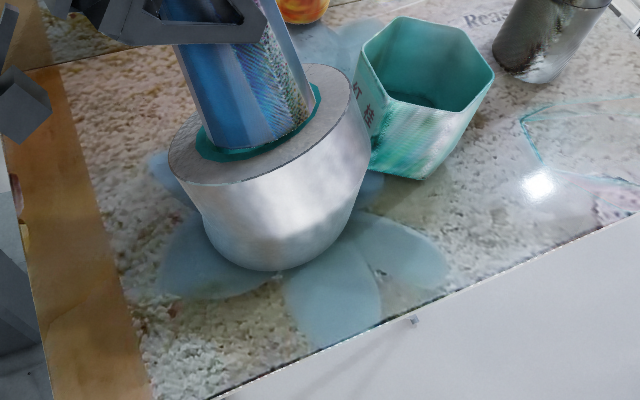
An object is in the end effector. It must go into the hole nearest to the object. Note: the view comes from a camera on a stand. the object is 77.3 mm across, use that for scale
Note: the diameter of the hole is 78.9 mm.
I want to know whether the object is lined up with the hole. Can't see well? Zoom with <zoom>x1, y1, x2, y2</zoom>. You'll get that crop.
<zoom>140, 0, 400, 260</zoom>
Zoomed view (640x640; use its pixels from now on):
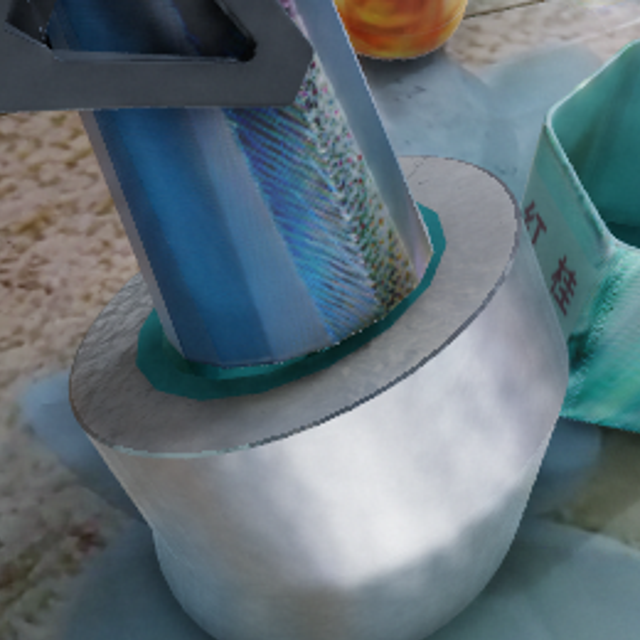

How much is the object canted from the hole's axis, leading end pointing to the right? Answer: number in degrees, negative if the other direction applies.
-4

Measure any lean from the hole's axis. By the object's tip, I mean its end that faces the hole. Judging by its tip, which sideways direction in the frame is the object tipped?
Left

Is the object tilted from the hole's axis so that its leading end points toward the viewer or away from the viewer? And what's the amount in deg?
Toward, 1 degree

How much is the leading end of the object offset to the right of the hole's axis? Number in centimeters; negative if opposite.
0.3

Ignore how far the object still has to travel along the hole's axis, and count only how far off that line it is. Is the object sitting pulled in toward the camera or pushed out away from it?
Pulled in toward the camera, 10 mm.

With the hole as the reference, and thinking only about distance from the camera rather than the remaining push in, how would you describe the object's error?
Closer to the camera than the target

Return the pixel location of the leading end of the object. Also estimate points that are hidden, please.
(299, 286)

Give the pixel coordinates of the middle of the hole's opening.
(287, 288)

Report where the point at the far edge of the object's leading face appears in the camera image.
(272, 233)

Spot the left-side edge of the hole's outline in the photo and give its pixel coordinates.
(162, 351)

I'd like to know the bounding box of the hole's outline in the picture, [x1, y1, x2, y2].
[162, 208, 416, 380]

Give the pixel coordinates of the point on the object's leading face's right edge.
(428, 232)

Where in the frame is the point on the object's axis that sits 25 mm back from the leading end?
(267, 207)

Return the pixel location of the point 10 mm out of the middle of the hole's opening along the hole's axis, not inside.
(273, 260)

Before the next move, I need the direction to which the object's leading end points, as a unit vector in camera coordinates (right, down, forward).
[0.27, 0.74, 0.61]

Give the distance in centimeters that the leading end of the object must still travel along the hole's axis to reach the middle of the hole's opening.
0.4 cm

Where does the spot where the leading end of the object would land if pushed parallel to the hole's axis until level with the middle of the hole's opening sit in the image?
(305, 298)
